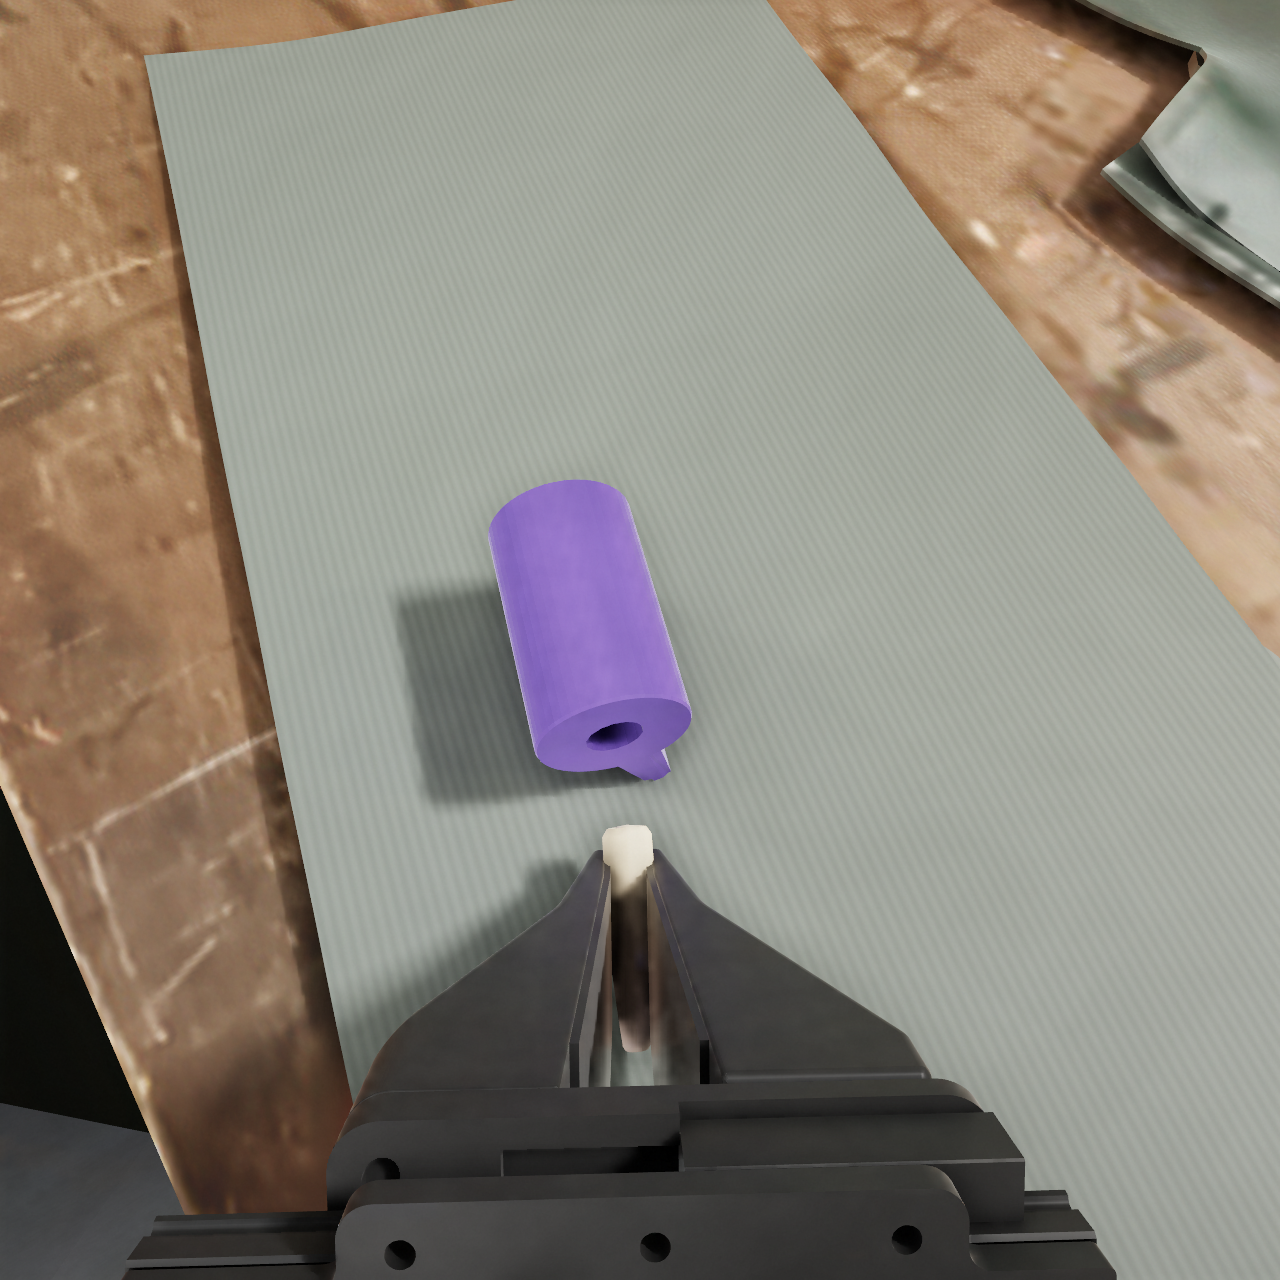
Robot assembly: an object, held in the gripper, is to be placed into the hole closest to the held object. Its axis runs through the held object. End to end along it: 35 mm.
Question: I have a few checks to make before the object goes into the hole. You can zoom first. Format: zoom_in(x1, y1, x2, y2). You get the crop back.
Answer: zoom_in(450, 640, 920, 1110)
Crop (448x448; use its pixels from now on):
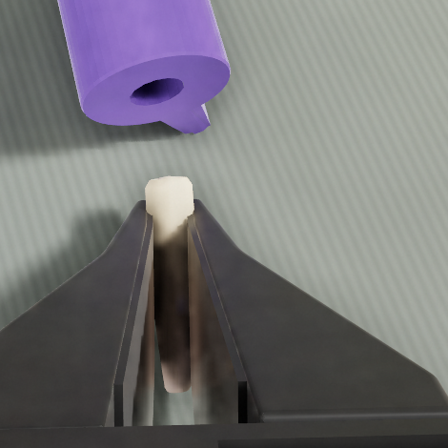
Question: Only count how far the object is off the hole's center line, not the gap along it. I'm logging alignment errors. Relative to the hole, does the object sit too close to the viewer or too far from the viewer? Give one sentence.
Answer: It sits too far from the viewer.
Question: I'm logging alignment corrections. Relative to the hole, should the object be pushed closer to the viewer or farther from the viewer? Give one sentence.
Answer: It should be pushed closer to the viewer.
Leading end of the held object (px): [168, 176]
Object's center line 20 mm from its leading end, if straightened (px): [197, 289]
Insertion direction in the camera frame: [-0.24, -0.85, 0.47]
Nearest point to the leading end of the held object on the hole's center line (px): [175, 162]
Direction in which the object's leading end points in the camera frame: [-0.07, -0.97, 0.22]
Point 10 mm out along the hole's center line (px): [170, 144]
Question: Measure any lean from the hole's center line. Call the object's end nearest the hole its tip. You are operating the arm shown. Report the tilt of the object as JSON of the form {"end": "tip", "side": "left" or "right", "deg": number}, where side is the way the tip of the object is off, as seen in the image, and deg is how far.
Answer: {"end": "tip", "side": "right", "deg": 11}
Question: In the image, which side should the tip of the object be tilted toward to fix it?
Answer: Left
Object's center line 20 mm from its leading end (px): [176, 296]
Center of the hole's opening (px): [157, 92]
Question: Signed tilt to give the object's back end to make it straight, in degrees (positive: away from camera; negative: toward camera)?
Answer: -16°
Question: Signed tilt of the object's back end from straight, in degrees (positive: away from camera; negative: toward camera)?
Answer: +16°
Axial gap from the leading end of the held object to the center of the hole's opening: 13 mm
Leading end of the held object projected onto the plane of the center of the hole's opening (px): [150, 107]
